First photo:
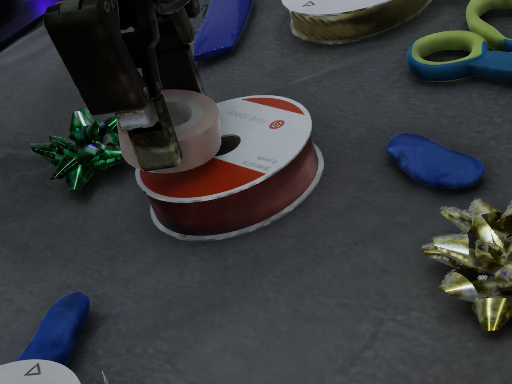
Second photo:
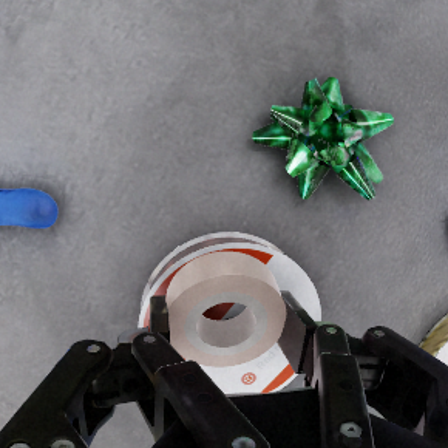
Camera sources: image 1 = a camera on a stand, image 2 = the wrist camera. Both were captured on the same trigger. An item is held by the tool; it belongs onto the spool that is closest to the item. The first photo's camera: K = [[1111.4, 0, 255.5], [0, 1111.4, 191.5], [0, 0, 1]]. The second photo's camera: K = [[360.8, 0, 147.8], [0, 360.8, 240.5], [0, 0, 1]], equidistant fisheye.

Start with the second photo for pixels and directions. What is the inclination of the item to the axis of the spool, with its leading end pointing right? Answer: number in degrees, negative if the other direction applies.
5

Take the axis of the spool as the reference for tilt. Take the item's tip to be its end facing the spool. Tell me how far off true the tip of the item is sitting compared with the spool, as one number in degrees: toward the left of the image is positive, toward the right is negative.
-5°

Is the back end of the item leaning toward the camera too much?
No

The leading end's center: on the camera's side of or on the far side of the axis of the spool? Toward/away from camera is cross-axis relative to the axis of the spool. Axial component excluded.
Camera's side

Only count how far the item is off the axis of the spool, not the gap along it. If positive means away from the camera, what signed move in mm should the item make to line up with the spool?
+26 mm
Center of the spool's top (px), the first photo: (222, 144)
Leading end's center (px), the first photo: (171, 145)
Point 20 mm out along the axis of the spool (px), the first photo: (210, 113)
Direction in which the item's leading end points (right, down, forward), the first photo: [0.06, 0.82, 0.58]
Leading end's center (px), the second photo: (222, 299)
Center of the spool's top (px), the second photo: (232, 335)
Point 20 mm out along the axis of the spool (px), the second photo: (238, 354)
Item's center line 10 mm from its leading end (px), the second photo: (224, 312)
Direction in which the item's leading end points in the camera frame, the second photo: [0.07, -0.47, 0.88]
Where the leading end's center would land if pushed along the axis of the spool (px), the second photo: (220, 292)
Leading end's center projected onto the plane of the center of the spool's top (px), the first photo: (177, 160)

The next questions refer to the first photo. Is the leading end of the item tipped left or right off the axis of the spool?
Left
